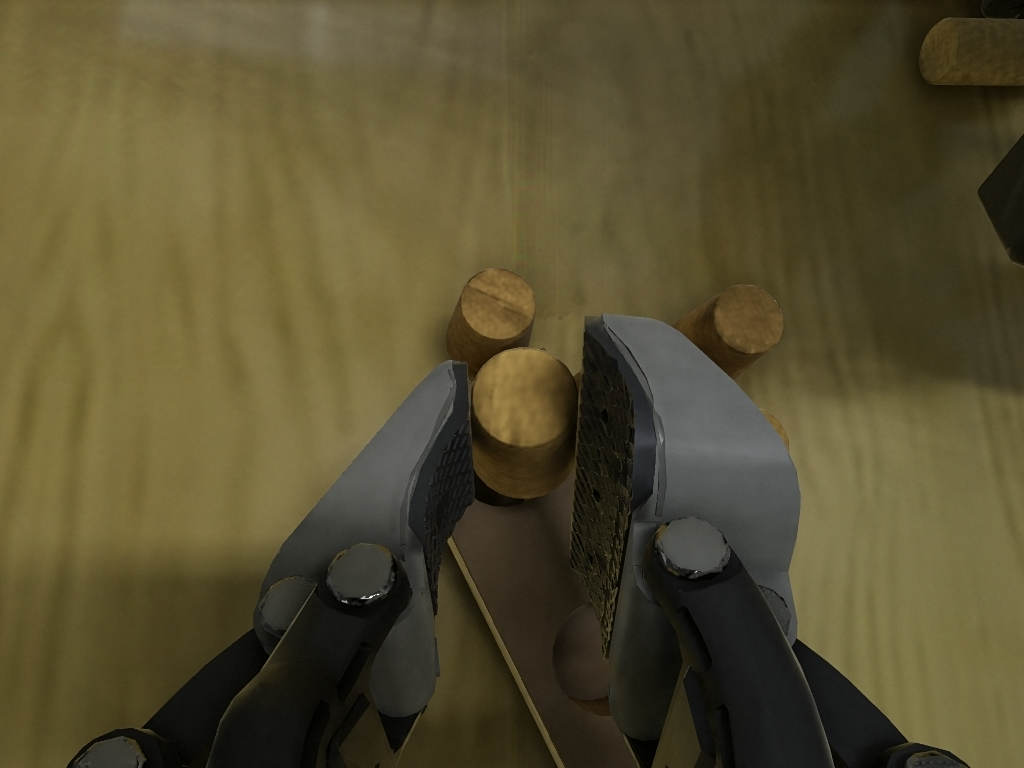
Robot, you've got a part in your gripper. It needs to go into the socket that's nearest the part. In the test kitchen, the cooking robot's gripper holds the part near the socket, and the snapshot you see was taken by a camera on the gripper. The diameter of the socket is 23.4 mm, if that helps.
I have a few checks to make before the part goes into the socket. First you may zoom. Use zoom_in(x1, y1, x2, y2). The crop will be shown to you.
zoom_in(380, 350, 580, 550)
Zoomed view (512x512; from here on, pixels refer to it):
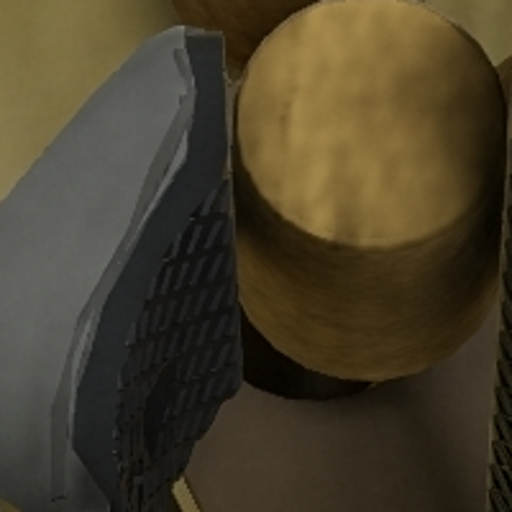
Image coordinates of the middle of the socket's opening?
(313, 265)
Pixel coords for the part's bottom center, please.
(367, 243)
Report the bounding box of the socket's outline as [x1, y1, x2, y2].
[177, 133, 445, 401]
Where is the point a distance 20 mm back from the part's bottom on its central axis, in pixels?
(369, 165)
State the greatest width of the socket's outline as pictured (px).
270
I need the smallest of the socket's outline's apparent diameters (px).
265
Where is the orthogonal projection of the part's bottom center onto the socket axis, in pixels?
(333, 239)
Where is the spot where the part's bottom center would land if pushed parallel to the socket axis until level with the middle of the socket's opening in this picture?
(343, 268)
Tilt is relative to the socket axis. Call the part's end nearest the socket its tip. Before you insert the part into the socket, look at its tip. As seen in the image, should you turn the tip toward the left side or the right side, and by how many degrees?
The left side, 7 degrees
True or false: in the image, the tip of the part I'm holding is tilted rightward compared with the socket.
True
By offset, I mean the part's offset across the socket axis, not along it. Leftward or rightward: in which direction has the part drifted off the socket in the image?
Rightward
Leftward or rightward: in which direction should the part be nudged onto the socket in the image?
Leftward
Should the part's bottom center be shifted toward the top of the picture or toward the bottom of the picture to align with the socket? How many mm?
0 mm
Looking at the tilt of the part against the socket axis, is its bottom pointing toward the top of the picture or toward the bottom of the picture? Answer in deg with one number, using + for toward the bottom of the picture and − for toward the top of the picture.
7
